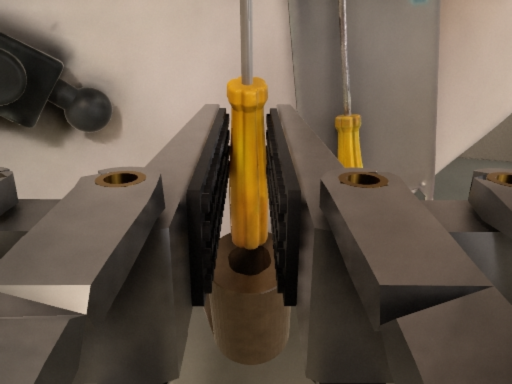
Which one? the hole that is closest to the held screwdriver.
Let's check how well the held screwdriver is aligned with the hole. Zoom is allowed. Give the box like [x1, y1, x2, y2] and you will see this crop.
[130, 110, 330, 310]
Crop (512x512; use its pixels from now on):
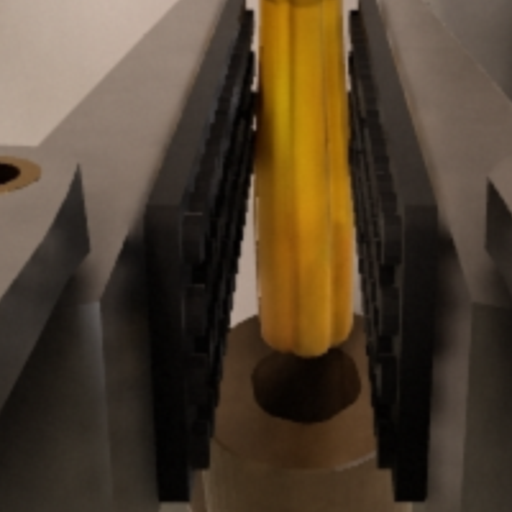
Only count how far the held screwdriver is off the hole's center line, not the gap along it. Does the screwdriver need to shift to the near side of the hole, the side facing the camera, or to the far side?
near
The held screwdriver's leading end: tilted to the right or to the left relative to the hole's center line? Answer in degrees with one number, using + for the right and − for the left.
0
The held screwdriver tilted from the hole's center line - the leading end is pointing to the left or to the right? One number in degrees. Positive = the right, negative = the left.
0
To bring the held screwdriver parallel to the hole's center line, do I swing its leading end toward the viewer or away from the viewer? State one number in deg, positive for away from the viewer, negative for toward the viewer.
1
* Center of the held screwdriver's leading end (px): (305, 332)
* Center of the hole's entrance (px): (306, 381)
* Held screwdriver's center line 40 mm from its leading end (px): (301, 79)
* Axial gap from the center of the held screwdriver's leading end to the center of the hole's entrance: 0.58 cm
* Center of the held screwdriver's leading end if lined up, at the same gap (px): (305, 351)
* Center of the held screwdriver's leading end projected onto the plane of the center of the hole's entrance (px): (306, 362)
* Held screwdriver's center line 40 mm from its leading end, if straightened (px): (298, 81)
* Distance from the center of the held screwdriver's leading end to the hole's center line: 0.35 cm
